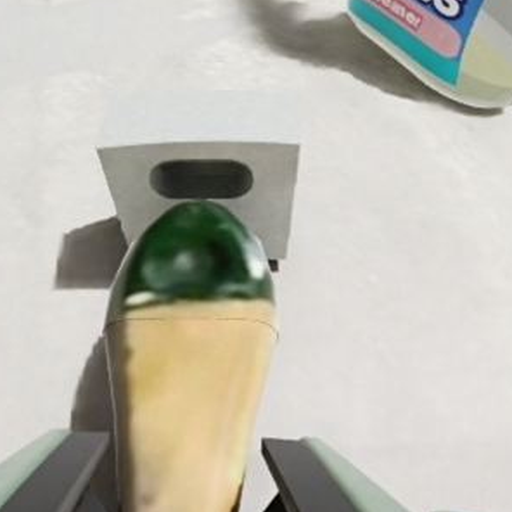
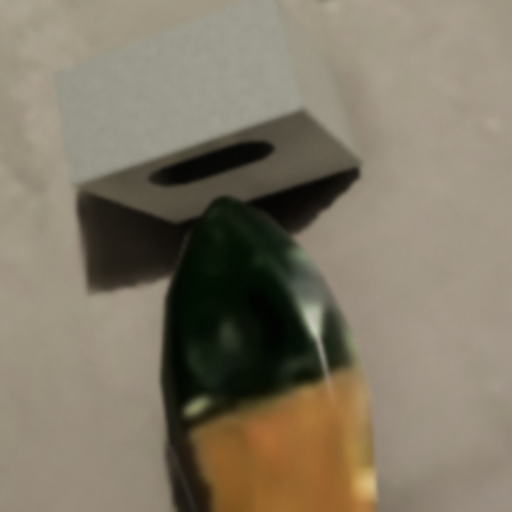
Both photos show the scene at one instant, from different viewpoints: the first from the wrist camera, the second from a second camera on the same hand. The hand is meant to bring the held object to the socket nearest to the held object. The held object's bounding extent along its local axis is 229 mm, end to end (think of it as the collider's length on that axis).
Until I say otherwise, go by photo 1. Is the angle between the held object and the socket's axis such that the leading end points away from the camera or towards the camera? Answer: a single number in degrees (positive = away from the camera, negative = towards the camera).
+1
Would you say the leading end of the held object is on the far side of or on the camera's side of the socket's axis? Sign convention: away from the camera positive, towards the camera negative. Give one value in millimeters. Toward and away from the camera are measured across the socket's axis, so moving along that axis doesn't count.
+2.6
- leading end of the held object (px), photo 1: (200, 203)
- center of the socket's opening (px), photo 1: (201, 179)
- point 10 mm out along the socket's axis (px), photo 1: (199, 205)
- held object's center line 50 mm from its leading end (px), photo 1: (187, 370)
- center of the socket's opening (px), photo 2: (211, 164)
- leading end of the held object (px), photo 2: (222, 199)
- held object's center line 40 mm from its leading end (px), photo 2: (268, 417)
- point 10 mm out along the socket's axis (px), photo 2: (221, 214)
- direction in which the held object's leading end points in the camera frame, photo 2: [-0.20, -0.89, 0.42]
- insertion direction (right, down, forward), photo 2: [-0.21, -0.89, 0.41]
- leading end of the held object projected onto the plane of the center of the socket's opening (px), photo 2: (215, 167)
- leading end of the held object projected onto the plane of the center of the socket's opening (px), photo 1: (201, 186)
